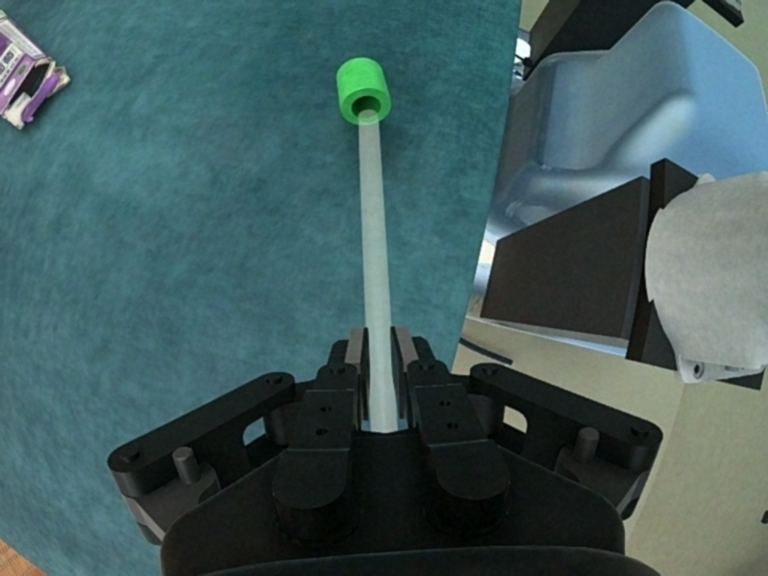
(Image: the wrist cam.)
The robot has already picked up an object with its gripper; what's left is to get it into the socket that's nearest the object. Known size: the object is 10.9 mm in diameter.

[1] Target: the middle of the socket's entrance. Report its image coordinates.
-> (366, 107)
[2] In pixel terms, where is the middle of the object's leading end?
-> (368, 116)
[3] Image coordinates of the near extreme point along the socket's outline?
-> (363, 96)
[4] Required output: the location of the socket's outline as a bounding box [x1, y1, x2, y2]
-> [351, 95, 381, 118]
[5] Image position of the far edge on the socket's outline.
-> (368, 117)
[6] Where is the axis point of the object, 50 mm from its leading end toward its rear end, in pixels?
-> (371, 191)
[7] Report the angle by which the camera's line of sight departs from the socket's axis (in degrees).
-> 40.3°
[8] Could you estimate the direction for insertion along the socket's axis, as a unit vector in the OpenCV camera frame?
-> [-0.15, -0.91, 0.38]
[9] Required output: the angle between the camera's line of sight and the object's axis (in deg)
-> 47.2°
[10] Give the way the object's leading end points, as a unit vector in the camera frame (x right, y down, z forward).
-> [-0.05, -0.95, 0.29]
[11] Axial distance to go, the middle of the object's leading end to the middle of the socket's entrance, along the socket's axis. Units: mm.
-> 3.0 mm
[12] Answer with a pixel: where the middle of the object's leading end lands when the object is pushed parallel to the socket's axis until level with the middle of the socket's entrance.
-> (367, 112)
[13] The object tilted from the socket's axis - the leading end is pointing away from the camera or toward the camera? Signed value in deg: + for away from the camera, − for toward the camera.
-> -5.1
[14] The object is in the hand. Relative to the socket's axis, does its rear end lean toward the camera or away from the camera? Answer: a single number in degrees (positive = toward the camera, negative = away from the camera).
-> -5.1
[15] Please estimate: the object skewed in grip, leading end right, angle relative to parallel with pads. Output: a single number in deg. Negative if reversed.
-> -0.5
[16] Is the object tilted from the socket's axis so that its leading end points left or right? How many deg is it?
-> Right, 6.4°
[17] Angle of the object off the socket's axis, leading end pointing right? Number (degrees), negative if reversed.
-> 6.4
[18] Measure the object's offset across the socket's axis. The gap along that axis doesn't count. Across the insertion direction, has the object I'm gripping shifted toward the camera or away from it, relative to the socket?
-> It has shifted away from the camera.
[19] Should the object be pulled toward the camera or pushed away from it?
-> pulled
